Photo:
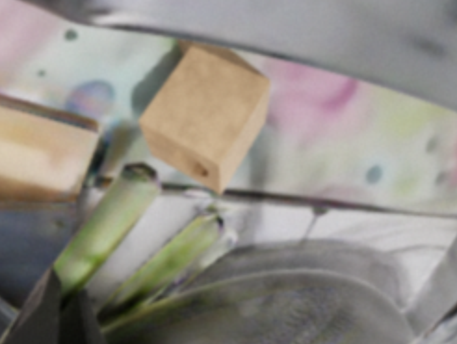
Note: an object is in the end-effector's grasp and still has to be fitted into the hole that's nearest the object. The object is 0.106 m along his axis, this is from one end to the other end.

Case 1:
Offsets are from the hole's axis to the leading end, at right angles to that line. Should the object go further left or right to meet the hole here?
right
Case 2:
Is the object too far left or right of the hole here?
left
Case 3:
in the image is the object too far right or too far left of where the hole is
too far left
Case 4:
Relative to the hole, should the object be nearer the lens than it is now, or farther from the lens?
Farther
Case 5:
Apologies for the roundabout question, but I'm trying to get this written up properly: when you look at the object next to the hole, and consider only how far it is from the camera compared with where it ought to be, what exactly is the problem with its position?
It's too close to the camera
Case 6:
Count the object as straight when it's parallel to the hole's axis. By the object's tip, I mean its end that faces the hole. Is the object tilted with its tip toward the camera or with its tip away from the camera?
It's tilted 15° with its tip toward the camera.
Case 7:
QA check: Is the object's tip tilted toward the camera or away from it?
The tip is tilted 15° toward the camera.
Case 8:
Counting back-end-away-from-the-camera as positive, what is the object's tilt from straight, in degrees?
15 degrees
